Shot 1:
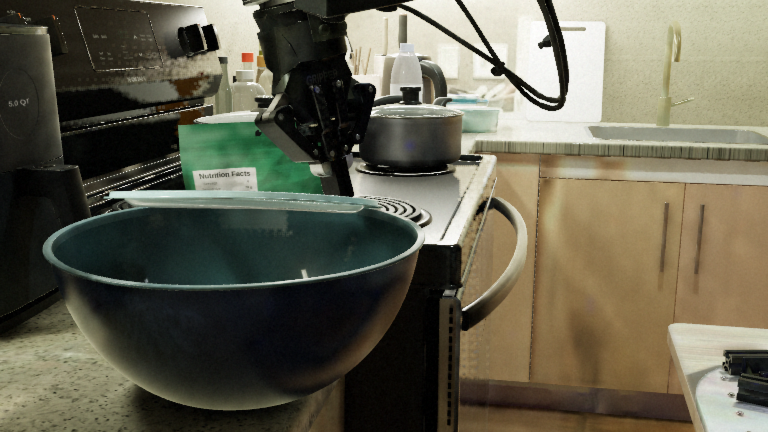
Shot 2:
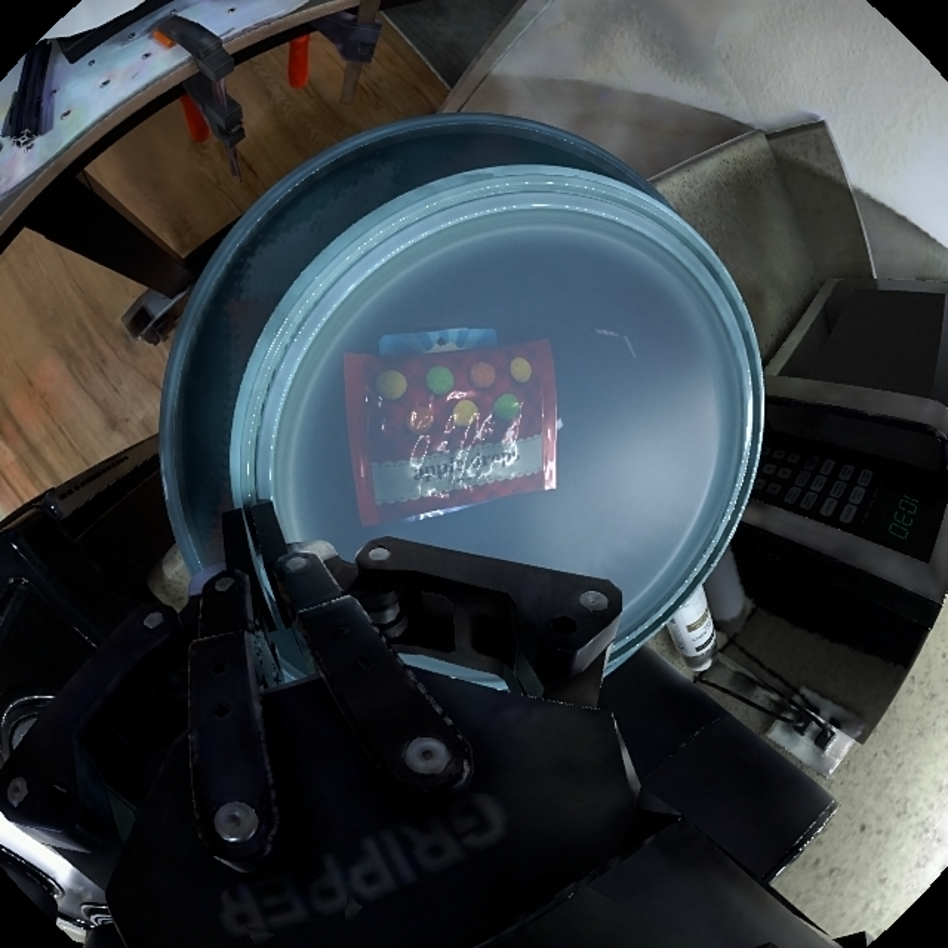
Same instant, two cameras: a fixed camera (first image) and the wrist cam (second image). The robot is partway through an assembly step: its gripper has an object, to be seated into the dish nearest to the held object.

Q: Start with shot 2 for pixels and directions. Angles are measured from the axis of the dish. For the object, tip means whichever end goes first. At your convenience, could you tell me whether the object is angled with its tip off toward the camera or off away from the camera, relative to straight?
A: Away
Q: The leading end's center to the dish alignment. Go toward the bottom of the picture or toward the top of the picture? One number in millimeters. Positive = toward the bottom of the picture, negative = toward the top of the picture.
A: -15.6
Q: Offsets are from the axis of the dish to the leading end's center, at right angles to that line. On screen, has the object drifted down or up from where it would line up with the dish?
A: Down
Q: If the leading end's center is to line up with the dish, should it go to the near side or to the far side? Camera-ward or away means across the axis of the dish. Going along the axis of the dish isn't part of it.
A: far side
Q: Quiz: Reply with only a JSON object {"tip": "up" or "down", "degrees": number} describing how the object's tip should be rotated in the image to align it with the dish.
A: {"tip": "down", "degrees": 10.5}
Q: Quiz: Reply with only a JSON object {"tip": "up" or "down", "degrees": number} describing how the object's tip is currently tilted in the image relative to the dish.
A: {"tip": "up", "degrees": 10.5}
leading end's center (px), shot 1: (245, 210)
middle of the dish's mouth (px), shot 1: (241, 235)
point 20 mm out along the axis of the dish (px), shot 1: (240, 211)
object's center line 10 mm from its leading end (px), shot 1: (245, 198)
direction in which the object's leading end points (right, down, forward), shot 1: [-0.03, 1.00, 0.01]
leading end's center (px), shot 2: (542, 495)
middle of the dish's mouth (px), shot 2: (546, 454)
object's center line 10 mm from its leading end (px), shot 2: (552, 507)
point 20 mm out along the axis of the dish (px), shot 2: (573, 464)
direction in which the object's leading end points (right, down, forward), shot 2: [-0.23, -0.37, 0.90]
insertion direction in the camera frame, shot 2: [-0.38, -0.23, 0.89]
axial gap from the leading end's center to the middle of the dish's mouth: 17.6 mm
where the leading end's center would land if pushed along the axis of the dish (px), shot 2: (520, 484)
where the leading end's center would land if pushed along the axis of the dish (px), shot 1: (245, 231)
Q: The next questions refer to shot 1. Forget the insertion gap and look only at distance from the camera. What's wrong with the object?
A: Too far from the camera.
